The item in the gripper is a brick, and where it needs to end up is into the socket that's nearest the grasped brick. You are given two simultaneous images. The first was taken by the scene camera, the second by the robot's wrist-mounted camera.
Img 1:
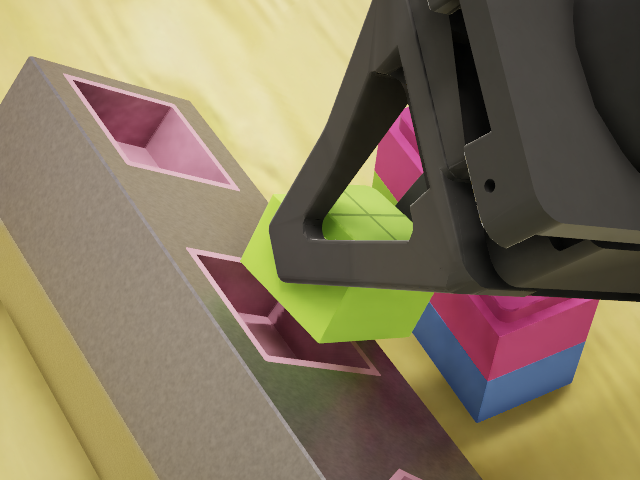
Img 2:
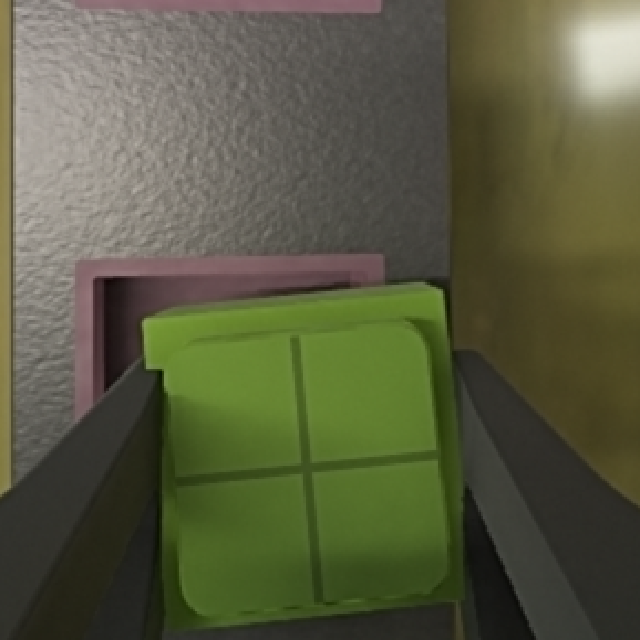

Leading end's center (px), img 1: (325, 299)
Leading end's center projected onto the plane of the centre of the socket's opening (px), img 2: (304, 412)
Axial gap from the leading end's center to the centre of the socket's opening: 6 mm
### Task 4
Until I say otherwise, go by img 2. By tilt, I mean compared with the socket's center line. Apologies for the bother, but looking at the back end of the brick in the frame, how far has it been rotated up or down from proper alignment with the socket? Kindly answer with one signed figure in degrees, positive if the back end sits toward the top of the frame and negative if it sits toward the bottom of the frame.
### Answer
+4°
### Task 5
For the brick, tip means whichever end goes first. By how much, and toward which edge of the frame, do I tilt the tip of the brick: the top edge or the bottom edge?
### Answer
4° toward the top edge
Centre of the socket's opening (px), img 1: (284, 312)
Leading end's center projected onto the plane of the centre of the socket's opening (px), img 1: (311, 317)
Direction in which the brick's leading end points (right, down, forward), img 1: [-0.42, 0.81, 0.40]
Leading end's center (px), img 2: (309, 424)
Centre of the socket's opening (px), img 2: (233, 411)
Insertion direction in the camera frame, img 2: [-0.14, 0.03, 0.99]
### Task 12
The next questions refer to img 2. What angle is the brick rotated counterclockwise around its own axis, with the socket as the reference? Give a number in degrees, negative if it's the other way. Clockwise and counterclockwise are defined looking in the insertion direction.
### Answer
5
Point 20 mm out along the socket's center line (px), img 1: (330, 247)
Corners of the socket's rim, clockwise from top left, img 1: (195, 254), (298, 273), (371, 369), (267, 355)
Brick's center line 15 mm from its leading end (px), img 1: (352, 247)
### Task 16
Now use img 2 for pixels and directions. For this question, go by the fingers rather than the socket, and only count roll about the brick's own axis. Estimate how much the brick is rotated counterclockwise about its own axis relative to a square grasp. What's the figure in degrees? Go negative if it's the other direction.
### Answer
5
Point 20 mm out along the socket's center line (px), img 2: (240, 454)
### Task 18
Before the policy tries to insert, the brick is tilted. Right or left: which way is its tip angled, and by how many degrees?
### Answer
Right, 7 degrees
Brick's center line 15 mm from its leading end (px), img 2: (308, 449)
